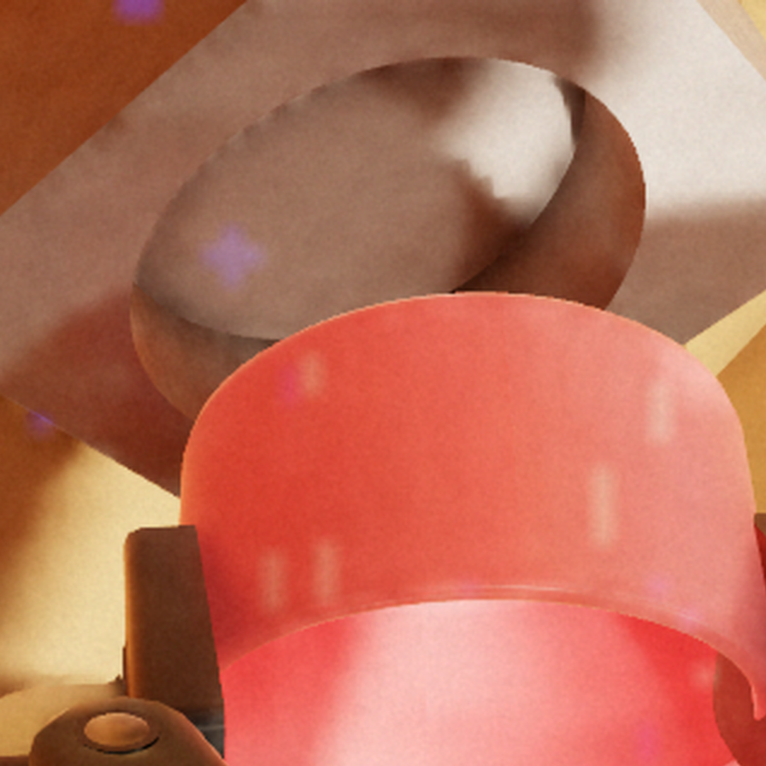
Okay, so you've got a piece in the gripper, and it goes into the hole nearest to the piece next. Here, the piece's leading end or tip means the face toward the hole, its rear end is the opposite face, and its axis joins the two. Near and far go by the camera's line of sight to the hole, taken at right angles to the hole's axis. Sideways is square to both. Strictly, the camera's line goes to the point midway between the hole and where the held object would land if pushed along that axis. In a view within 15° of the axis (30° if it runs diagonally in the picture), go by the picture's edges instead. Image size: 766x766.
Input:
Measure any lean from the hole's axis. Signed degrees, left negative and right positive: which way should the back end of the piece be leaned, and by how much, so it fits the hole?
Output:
+15°
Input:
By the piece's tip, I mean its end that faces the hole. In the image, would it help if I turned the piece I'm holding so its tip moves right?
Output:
No
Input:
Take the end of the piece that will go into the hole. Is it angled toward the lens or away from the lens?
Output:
Toward the lens
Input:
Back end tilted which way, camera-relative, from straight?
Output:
Away from the camera.
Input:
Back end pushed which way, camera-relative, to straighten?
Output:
Toward the camera.
